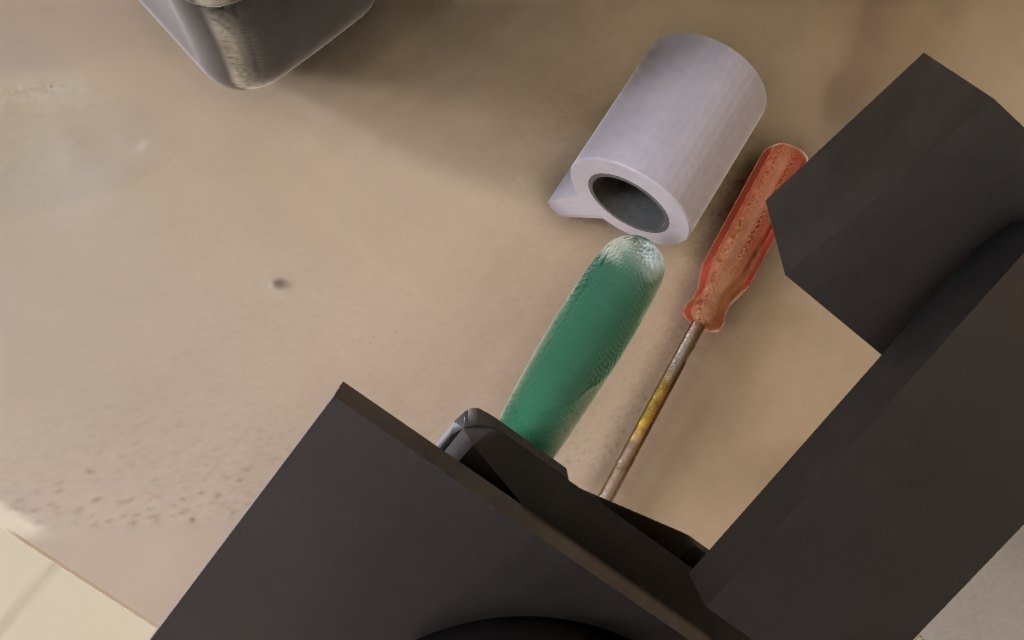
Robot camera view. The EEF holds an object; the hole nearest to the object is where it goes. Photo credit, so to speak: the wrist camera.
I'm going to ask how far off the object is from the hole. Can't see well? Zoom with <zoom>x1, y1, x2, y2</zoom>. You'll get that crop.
<zoom>430, 60, 800, 430</zoom>
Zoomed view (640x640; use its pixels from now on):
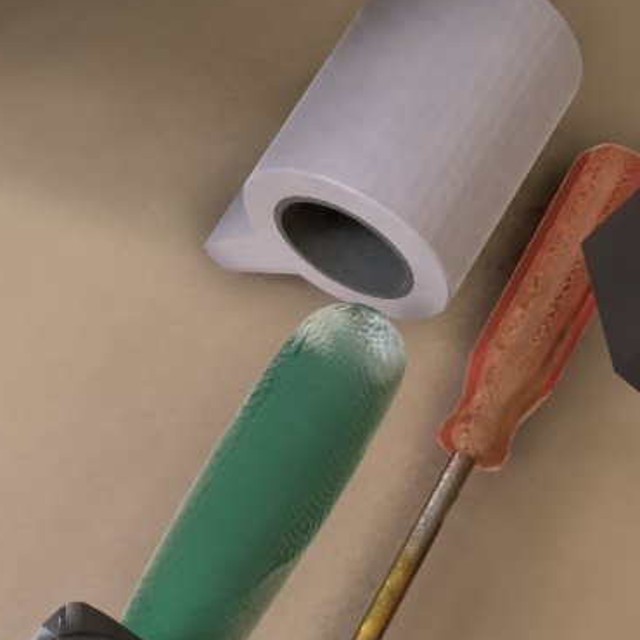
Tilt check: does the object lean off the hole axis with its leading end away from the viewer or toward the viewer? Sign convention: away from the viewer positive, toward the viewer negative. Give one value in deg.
+6
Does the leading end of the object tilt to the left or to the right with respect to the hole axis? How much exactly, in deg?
0°
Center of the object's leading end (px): (374, 316)
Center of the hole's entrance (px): (342, 249)
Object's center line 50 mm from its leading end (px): (228, 555)
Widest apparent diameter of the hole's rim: 143 px
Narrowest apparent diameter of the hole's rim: 60 px
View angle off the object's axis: 62°
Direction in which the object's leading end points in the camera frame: [0.53, -0.80, 0.30]
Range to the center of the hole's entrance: 21.7 cm
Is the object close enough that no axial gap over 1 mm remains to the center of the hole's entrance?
No
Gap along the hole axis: 7.7 mm
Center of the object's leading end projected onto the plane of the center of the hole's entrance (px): (395, 281)
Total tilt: 6°
